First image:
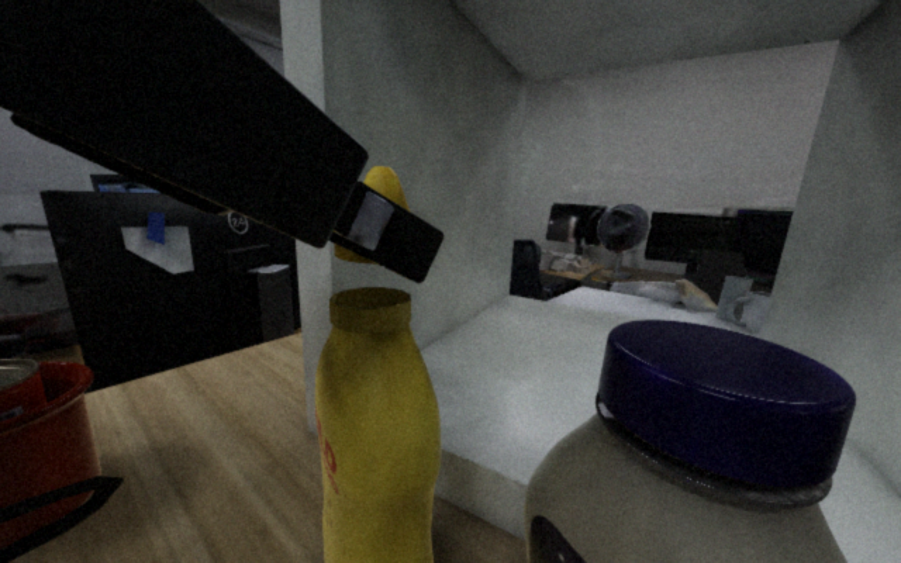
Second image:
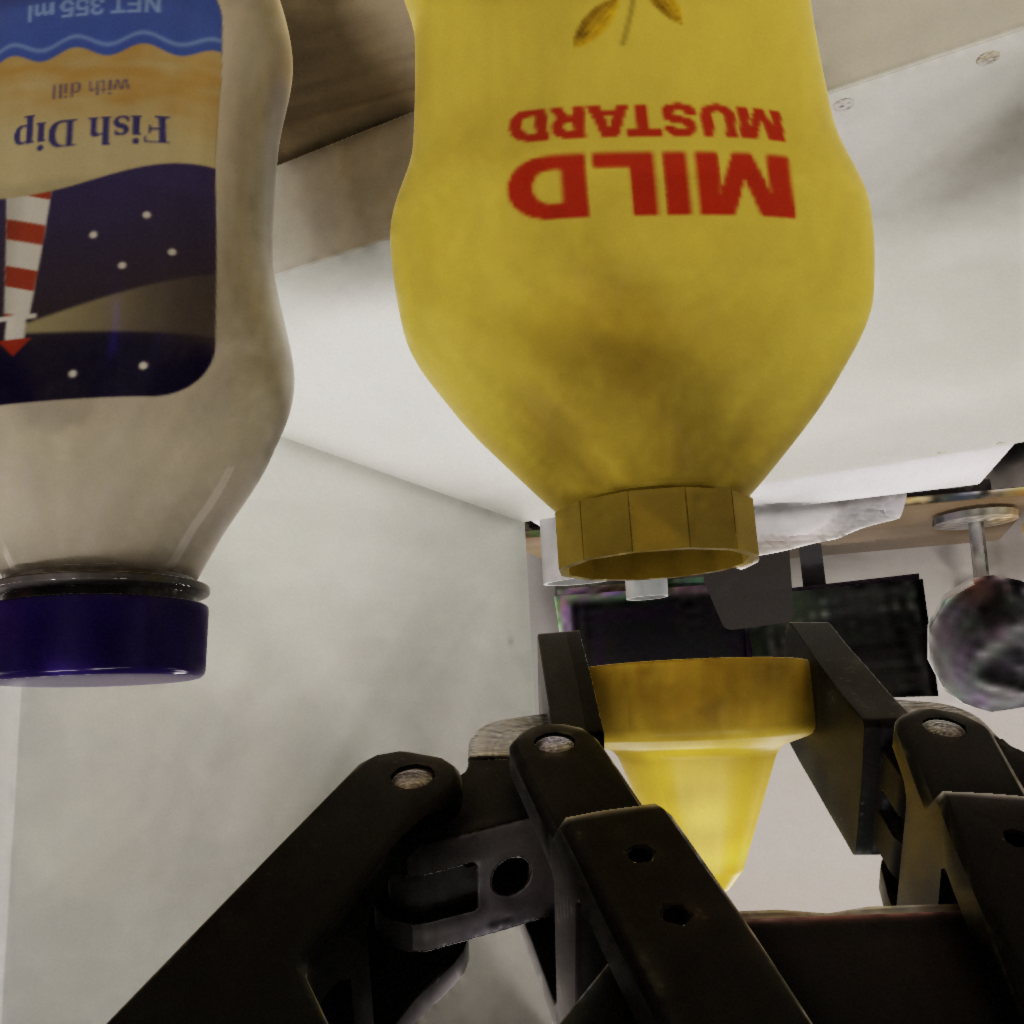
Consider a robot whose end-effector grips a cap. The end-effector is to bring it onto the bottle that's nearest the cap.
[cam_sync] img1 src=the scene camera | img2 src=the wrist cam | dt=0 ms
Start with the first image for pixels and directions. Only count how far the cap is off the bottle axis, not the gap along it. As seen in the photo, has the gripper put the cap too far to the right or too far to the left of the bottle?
It has put it too far to the right.

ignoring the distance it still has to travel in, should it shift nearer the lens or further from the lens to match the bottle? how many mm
nearer the lens, 7.4 mm

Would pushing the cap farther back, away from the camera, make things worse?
Yes

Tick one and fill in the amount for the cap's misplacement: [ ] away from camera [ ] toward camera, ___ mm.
Away from camera, 7.4 mm
